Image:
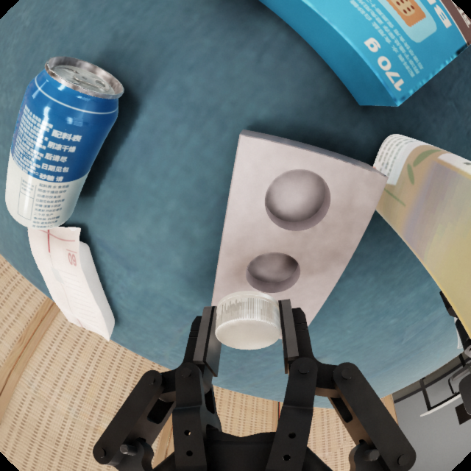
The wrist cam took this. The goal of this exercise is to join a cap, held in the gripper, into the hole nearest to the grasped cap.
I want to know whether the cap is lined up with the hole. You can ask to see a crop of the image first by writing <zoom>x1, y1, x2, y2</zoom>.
<zoom>120, 210, 320, 410</zoom>
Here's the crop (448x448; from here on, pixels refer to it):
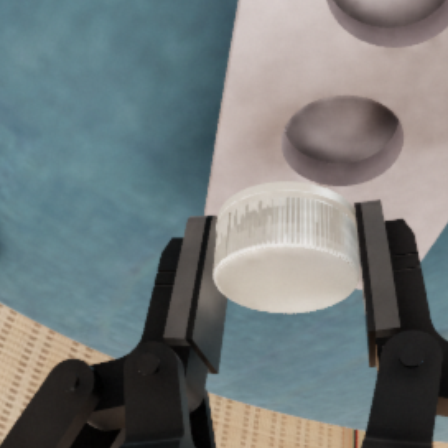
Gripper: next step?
Swing the cap's rear end 3 deg toward the camera, pivoting on its leading end. Shift the cap 16 mm right and 1 mm toward the camera. Then push it straight in.
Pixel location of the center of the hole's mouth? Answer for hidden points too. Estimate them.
(342, 144)
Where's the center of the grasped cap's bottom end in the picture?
(287, 225)
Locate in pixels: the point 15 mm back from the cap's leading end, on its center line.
(286, 274)
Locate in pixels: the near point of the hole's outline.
(344, 94)
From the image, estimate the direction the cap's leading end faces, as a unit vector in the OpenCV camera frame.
[0.06, -0.58, 0.81]
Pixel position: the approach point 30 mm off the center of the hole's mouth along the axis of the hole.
(347, 221)
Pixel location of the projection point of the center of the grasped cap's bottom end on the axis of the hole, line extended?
(347, 222)
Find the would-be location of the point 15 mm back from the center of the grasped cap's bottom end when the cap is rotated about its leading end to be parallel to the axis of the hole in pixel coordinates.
(284, 273)
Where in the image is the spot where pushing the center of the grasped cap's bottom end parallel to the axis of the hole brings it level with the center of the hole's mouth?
(291, 147)
